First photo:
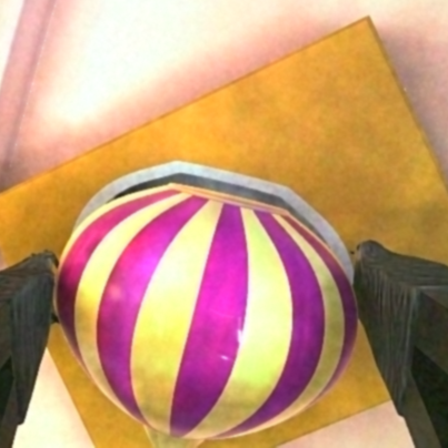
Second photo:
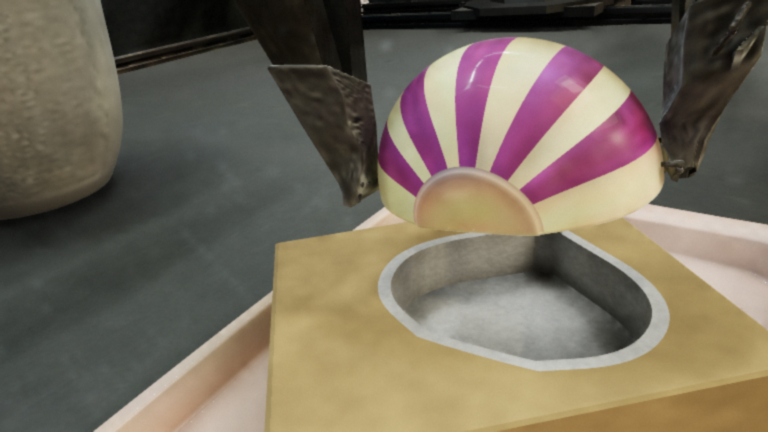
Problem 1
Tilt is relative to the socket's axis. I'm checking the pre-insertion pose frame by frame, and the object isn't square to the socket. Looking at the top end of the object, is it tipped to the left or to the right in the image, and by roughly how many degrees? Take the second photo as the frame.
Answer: To the left, about 7°
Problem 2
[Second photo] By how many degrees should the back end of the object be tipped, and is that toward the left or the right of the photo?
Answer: 7°, toward the right.
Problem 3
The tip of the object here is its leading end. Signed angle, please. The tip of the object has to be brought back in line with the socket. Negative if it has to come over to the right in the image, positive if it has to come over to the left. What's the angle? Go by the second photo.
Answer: 7°
